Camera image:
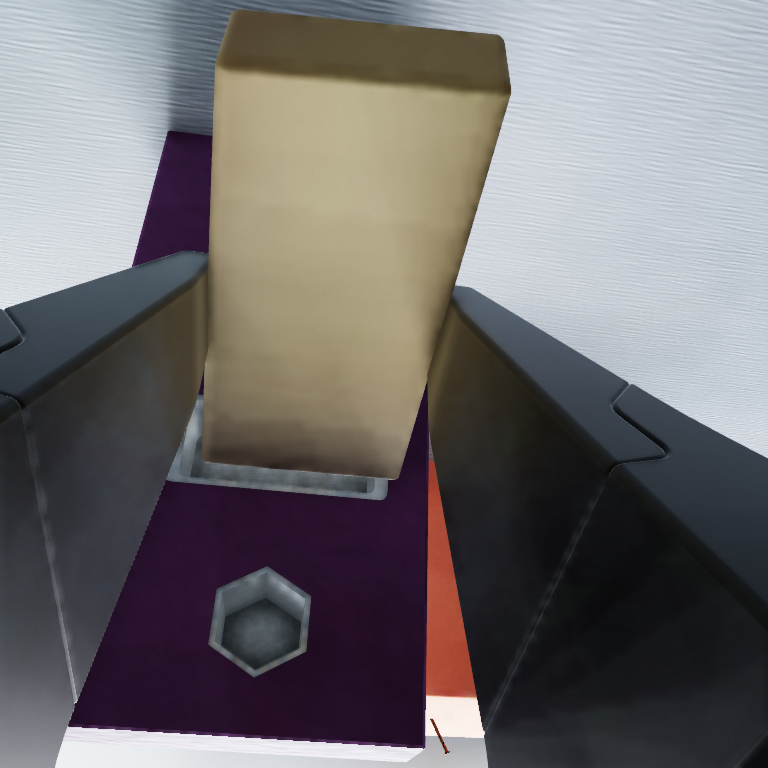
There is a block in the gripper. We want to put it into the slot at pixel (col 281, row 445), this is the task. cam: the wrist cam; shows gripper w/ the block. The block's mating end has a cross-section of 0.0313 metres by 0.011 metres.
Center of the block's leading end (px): (304, 445)
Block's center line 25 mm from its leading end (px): (312, 340)
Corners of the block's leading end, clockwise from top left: (212, 408), (399, 427), (398, 482), (200, 464)
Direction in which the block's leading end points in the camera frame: [-0.12, 0.63, 0.76]
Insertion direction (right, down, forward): [-0.13, 0.51, 0.85]
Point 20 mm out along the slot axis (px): (284, 394)
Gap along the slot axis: 24.8 mm
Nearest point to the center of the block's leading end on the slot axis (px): (285, 379)
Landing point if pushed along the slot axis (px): (297, 504)
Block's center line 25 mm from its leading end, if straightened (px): (312, 361)

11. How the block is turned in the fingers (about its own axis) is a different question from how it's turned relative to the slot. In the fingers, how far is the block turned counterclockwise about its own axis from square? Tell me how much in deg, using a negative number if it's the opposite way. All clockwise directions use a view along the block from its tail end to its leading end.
0

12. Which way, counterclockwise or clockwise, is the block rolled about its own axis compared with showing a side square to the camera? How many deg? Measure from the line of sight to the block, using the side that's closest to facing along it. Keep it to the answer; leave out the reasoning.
2 degrees clockwise

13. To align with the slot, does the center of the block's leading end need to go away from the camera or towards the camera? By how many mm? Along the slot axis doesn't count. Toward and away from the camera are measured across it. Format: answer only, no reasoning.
12.1 mm away

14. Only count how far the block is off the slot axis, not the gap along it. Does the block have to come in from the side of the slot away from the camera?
No

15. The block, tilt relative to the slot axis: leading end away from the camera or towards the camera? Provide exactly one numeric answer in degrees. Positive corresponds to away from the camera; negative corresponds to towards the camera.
-8
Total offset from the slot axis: 12.7 mm
